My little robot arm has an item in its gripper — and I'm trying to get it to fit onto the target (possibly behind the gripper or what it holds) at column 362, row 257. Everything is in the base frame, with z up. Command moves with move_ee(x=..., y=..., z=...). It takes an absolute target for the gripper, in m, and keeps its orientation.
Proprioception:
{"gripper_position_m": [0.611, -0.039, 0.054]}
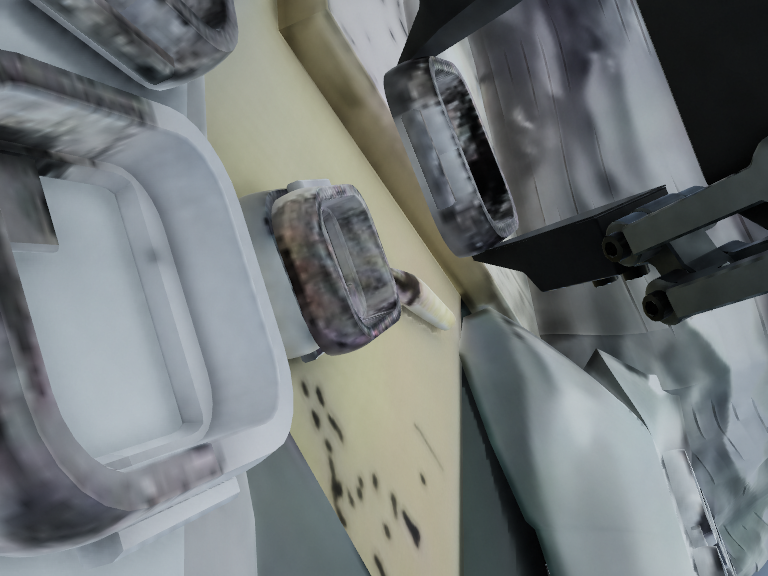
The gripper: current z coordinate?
0.054 m
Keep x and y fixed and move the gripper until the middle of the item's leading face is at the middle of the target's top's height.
move_ee(x=0.611, y=-0.039, z=0.027)
